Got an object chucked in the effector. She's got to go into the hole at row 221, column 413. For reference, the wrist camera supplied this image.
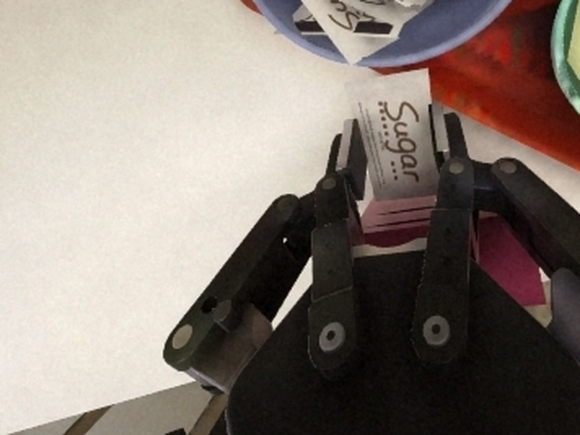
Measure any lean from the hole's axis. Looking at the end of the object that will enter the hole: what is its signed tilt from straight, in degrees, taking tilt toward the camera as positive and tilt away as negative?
-7°
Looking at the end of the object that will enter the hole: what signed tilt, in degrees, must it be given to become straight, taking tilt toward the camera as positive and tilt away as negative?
7°
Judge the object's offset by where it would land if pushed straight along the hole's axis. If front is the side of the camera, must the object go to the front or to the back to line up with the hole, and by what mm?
To the front, 23 mm.
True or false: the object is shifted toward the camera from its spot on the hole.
False
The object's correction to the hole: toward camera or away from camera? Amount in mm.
Toward camera, 23 mm.
